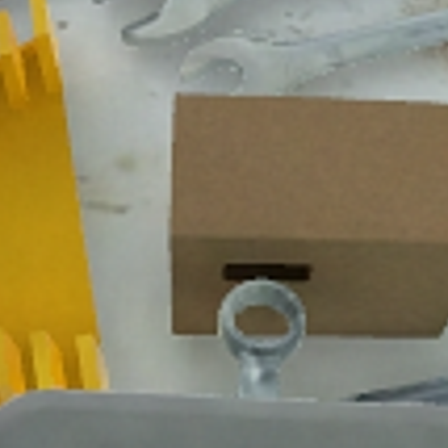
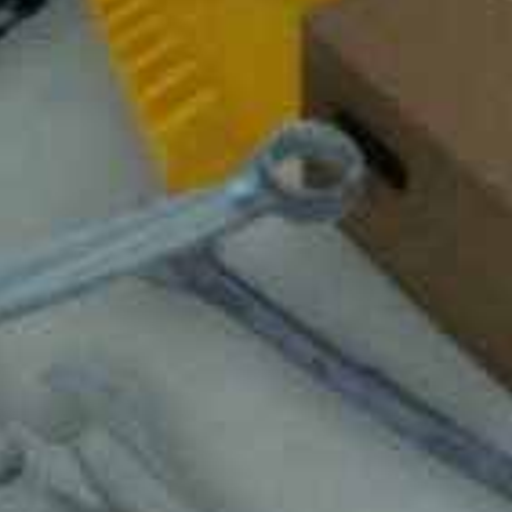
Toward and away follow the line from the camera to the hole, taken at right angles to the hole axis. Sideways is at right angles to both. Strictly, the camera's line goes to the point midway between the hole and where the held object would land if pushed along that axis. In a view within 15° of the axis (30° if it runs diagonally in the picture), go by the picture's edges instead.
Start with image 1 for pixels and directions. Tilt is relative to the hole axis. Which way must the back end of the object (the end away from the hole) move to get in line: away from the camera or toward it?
Away from the camera

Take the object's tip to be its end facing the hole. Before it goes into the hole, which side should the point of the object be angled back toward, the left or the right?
It should be angled back toward the left.
